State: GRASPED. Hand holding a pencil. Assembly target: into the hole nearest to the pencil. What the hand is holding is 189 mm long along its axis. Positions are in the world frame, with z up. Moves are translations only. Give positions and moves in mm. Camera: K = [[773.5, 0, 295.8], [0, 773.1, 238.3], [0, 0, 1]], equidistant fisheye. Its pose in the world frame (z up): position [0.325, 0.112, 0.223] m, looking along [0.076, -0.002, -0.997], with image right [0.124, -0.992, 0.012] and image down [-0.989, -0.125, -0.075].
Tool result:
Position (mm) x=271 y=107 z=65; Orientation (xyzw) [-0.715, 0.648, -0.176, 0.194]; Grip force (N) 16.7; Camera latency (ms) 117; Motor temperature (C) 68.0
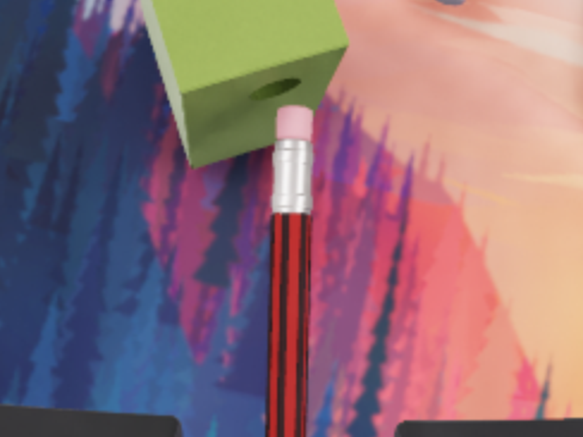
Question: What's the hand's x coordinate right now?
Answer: 271 mm
